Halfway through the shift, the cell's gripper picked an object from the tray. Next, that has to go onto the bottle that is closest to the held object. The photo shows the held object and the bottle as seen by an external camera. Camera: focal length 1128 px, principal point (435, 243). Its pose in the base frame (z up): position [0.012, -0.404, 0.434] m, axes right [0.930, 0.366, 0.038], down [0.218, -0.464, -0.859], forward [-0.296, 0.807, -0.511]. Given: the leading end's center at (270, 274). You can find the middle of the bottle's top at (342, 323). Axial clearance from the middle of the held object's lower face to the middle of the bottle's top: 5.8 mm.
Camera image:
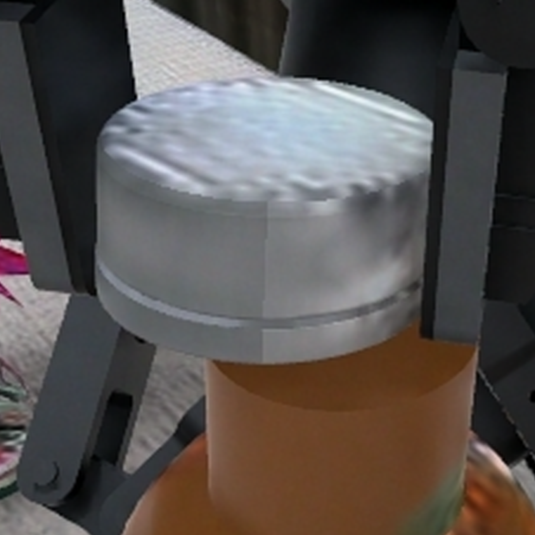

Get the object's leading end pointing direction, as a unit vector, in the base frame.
[0.00, -0.08, -1.00]
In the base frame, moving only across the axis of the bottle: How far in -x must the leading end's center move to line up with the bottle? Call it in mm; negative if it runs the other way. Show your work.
Move right ≈ 8.7 mm, along [0.88, 0.47, 0.00]
Move away from the camera ≈ -2.6 mm, along [-0.47, 0.88, 0.00]
x: 8.7 × 0.88 + -2.6 × -0.47 = 8.9 mm
So: -8.9
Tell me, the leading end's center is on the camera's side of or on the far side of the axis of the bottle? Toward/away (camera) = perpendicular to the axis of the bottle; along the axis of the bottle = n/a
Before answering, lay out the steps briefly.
Leading end at (270, 274), bottle at (342, 323)
Gap along the axis ≈ 5.8 mm
Pushed straight on, it lands at (271, 313)
Its miss has a component of 12.0 px away from the camera
Scale that way ≈ 4.57 px/mm
Offset = 12.0 / 4.57 = 2.6 mm
So: far side
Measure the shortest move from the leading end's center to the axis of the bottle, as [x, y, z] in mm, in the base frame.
[8.9, 1.8, 0.0]
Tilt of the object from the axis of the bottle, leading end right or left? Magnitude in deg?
left, 2°
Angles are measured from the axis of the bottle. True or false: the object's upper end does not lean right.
false
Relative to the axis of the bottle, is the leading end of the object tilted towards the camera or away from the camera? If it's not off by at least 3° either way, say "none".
towards
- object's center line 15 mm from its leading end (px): (270, 161)
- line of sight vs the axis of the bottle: 55°
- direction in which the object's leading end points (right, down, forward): [-0.07, 0.89, 0.45]
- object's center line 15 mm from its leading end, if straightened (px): (265, 164)
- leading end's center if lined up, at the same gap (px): (342, 284)
